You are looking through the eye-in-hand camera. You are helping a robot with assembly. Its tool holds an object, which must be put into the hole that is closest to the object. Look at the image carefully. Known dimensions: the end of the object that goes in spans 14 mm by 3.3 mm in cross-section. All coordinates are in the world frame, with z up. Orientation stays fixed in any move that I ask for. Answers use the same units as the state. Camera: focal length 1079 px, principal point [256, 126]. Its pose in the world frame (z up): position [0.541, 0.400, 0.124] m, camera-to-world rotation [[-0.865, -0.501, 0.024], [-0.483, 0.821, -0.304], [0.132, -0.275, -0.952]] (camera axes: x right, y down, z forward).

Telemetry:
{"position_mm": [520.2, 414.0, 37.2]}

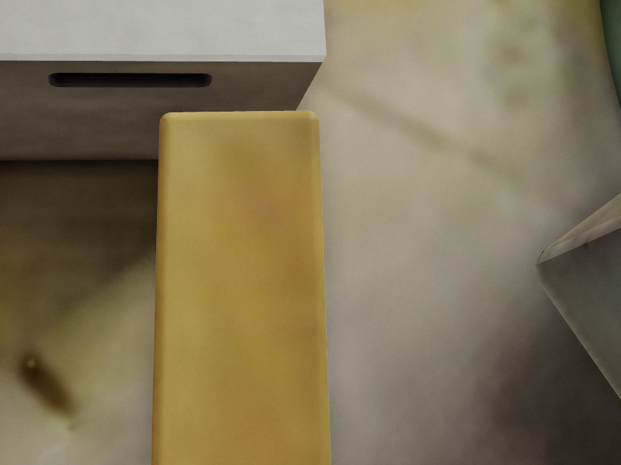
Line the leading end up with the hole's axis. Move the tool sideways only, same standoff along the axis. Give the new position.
[527.8, 418.6, 29.6]
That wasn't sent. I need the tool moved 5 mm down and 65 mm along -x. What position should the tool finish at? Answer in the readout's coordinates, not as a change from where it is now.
[455.2, 414.0, 32.2]
